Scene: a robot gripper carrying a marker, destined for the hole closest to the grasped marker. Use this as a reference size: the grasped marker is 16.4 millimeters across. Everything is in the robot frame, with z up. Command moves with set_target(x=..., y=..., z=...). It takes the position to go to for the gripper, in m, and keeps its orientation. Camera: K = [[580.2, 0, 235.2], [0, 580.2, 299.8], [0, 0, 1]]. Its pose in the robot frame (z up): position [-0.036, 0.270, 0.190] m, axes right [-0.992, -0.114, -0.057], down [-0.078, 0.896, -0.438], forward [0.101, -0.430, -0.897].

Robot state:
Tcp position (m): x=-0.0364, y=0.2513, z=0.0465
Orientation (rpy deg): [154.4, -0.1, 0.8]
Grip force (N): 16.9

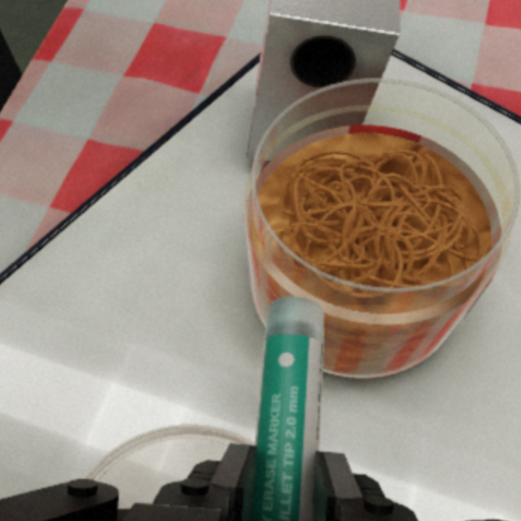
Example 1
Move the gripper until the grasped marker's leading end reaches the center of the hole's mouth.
set_target(x=-0.0390, y=0.1603, z=0.0506)
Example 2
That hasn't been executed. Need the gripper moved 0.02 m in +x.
set_target(x=-0.0164, y=0.2513, z=0.0465)
